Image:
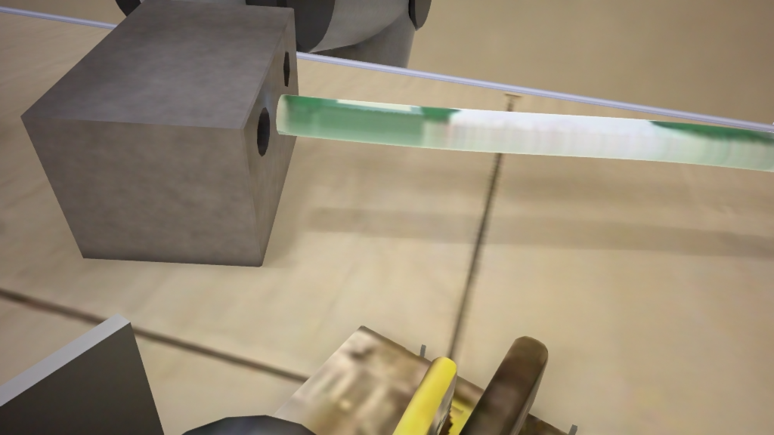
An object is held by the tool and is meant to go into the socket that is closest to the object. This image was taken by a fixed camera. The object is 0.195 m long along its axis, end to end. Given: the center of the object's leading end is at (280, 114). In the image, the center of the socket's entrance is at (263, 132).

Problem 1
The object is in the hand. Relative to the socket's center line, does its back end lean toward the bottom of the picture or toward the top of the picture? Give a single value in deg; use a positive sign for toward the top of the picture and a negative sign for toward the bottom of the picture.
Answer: -1

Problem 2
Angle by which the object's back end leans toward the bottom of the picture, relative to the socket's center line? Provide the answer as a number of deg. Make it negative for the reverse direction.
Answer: 1
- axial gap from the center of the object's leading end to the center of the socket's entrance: 3 mm
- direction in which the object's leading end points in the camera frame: [-1.00, -0.08, -0.03]

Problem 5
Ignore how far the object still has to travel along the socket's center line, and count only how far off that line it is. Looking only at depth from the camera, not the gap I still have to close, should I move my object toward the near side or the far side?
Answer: Toward the near side.

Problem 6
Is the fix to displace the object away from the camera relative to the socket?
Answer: No
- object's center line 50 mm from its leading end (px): (495, 132)
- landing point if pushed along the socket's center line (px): (267, 113)
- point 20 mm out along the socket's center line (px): (352, 137)
